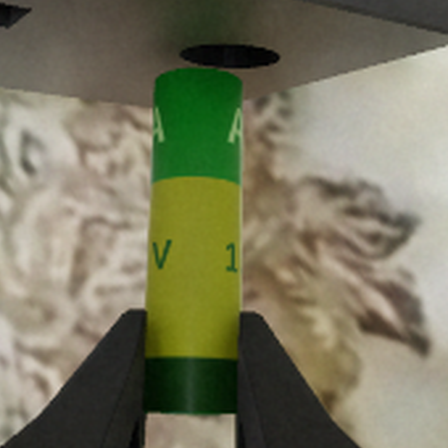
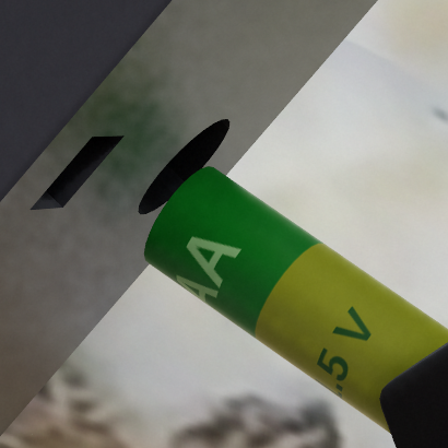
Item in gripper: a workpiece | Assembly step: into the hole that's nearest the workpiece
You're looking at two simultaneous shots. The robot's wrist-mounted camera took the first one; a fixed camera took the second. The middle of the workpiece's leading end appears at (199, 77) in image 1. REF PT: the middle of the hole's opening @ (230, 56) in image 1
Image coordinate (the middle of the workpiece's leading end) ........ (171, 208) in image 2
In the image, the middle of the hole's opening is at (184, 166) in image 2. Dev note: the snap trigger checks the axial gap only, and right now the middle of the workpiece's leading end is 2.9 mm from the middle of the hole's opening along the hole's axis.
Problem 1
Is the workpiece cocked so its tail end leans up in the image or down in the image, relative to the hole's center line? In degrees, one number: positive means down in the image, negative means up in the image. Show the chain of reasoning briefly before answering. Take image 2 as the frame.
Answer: Leading end at (171, 208)
30 mm back along its center line: (369, 346)
If it were straight, that would be at (349, 379)
The difference has a component of 37.4 px up in the image
At about 8.45 px/mm, that's 37.4 / 8.45 = 4.4 mm
Its tail end leans asin(4.4 / 30) = 8° that way, so its leading end points down in the image
Answer: -8
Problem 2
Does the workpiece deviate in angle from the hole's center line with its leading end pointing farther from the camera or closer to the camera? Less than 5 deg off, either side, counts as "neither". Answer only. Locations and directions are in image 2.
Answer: Farther
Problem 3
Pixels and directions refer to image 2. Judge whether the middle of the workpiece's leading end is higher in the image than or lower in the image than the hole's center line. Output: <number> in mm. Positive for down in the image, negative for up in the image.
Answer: 4.7
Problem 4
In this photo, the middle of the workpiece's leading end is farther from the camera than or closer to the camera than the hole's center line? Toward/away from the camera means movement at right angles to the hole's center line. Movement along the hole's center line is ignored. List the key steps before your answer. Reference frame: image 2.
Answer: Image 2: leading end at (171, 208), hole at (184, 166)
Image 1: leading end at (199, 77), hole at (230, 56)
Let g be the gap along the axis, d the offset away from image 2's camera, and s the offset downward in image 2
s ≈ 4.7 mm
In image 2 it looks 2.4 mm out along the axis: 0.98 g + 0.22 d = 2.4
In image 1 it looks -4.7 mm across the axis (right is positive): 0.72 d - 0.7 s = -4.7
Solving: g = 2.9 mm, d = -2.0 mm
Answer: Closer
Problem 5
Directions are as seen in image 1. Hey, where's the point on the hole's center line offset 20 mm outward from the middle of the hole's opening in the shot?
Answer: (225, 185)
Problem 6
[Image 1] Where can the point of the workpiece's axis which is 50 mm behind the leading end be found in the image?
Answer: (190, 410)
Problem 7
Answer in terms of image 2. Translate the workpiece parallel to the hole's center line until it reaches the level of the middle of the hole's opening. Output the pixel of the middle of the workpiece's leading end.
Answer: (154, 192)
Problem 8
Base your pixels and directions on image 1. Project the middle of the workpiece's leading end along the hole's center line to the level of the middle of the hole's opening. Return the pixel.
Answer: (199, 58)
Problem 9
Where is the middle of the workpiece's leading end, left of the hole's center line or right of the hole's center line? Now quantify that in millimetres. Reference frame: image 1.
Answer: Left, 4.7 mm
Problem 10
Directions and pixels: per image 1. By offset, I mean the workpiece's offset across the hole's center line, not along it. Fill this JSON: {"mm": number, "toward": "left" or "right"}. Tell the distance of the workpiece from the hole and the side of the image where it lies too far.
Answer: {"mm": 4.7, "toward": "left"}
